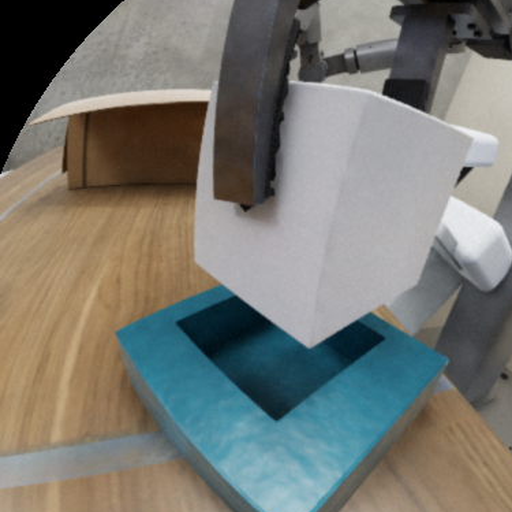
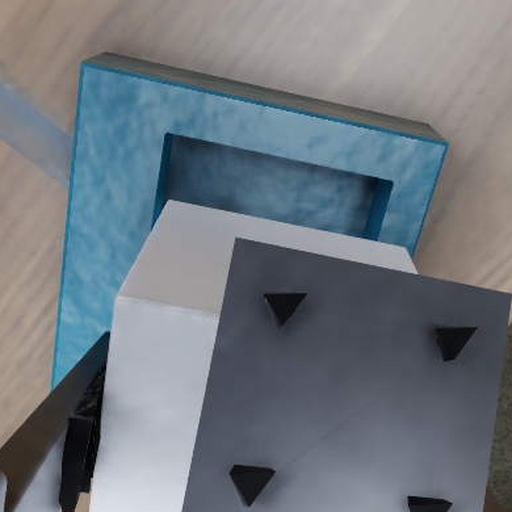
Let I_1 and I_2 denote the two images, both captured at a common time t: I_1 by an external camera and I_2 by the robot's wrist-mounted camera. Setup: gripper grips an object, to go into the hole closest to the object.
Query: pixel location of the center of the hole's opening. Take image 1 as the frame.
(280, 329)
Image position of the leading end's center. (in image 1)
(308, 271)
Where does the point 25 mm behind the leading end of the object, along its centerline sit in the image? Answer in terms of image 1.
(320, 209)
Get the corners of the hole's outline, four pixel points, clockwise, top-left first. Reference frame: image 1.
(174, 322), (286, 275), (386, 338), (276, 422)
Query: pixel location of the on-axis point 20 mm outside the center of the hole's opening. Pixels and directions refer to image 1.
(284, 290)
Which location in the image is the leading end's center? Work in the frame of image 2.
(264, 330)
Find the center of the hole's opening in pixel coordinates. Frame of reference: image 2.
(258, 264)
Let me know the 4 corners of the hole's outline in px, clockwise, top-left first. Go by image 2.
(165, 131), (394, 181), (337, 377), (134, 339)
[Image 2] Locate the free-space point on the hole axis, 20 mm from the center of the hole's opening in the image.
(256, 288)
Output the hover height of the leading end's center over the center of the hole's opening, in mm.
31
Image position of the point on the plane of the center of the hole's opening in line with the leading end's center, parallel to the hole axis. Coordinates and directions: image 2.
(266, 288)
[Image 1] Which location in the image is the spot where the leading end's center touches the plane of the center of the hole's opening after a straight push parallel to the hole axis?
(299, 334)
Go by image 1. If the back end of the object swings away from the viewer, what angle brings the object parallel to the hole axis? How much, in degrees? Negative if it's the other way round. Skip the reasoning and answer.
0
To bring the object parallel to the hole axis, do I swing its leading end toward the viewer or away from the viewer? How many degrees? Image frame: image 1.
0°
